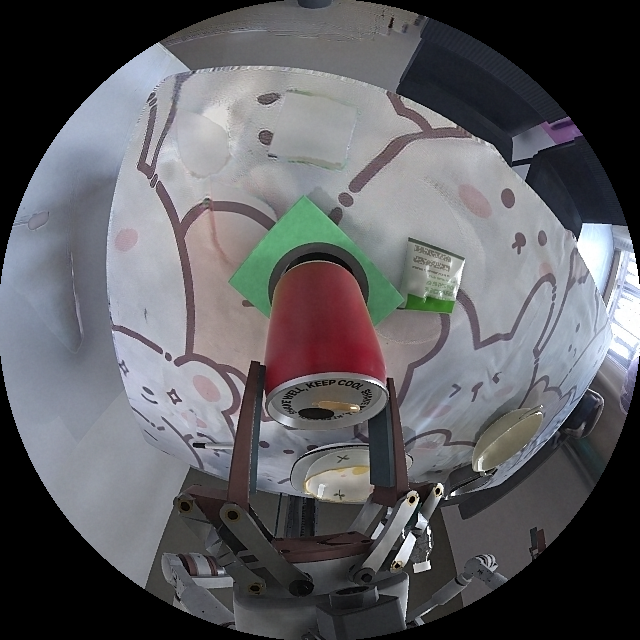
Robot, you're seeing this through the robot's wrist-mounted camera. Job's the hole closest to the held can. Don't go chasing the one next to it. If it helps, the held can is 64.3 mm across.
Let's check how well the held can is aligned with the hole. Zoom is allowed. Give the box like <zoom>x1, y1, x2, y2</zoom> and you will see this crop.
<zoom>230, 180, 470, 420</zoom>
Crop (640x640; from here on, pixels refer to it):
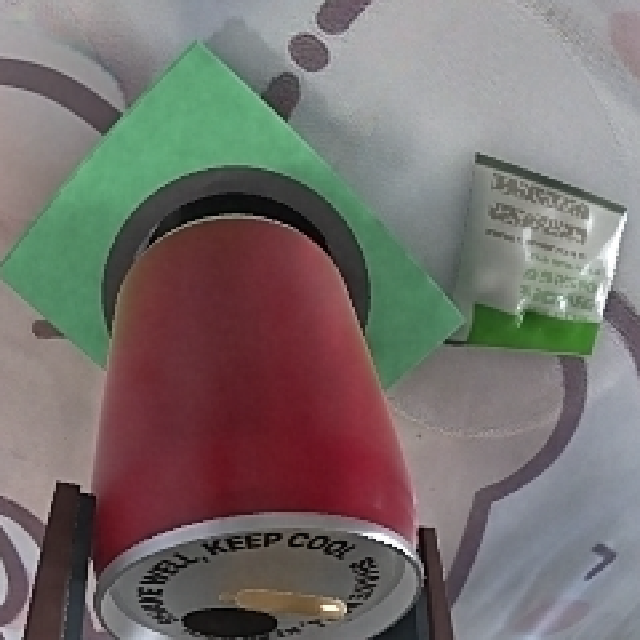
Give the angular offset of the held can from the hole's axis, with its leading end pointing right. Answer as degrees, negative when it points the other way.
-7
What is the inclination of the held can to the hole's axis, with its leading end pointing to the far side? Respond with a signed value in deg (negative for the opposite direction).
-18
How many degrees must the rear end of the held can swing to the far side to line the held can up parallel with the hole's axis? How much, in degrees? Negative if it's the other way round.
-18
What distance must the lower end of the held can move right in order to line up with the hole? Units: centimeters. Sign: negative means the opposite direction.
+0.06
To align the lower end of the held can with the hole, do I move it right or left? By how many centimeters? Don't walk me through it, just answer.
0.06 cm right
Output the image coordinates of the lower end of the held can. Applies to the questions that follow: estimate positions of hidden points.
[231, 313]
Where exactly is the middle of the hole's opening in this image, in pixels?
[235, 302]
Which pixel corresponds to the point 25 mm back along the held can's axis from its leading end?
[237, 373]
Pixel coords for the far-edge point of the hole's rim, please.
[224, 401]
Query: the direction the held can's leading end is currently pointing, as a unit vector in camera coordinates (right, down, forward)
[-0.07, -0.67, 0.74]
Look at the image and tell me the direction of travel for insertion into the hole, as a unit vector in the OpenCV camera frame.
[0.02, -0.40, 0.92]
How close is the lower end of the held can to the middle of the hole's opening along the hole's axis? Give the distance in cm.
Can't tell exactly at this size: probably 0.90 to 2.70 cm. A closer look would help.
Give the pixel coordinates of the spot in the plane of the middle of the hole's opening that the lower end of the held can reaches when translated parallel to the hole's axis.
[233, 301]
